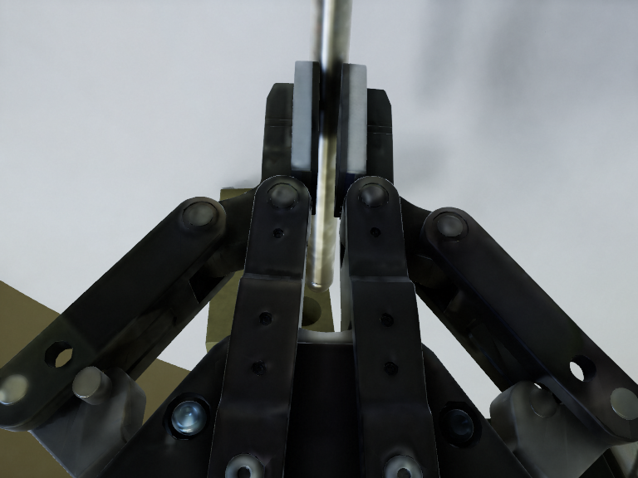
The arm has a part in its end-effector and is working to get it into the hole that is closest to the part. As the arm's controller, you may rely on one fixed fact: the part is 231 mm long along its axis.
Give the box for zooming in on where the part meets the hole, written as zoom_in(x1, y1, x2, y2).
zoom_in(250, 190, 420, 360)
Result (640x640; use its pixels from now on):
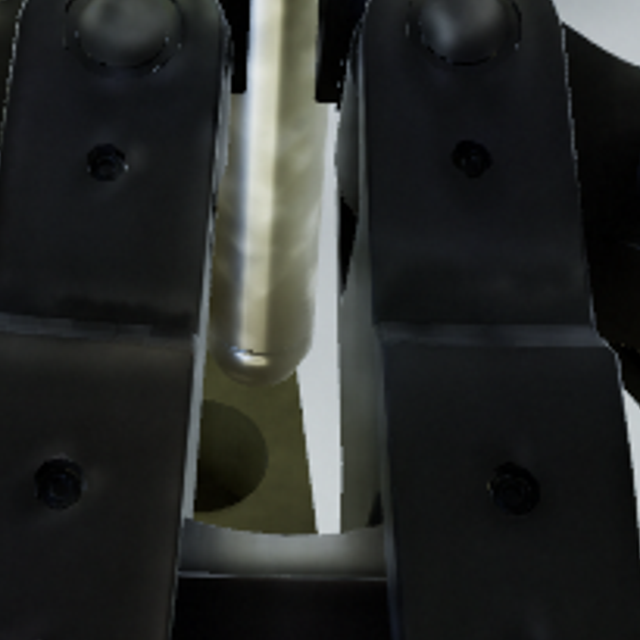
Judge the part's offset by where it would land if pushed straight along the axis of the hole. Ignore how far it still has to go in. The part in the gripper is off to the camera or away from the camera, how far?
To the camera, 3 mm.
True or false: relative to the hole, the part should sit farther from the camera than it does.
True
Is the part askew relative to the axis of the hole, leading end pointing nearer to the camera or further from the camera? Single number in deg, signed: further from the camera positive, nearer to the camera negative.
0
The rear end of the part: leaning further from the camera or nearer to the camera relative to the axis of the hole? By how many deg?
0°
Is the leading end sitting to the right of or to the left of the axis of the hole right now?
right
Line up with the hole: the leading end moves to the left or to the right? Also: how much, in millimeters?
6 mm left
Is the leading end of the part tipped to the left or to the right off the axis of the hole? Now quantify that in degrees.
1° left
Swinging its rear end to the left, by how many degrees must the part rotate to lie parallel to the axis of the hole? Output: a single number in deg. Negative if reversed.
1
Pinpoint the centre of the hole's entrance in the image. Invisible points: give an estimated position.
[195, 454]
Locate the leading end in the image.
[256, 364]
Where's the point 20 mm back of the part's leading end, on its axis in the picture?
[265, 216]
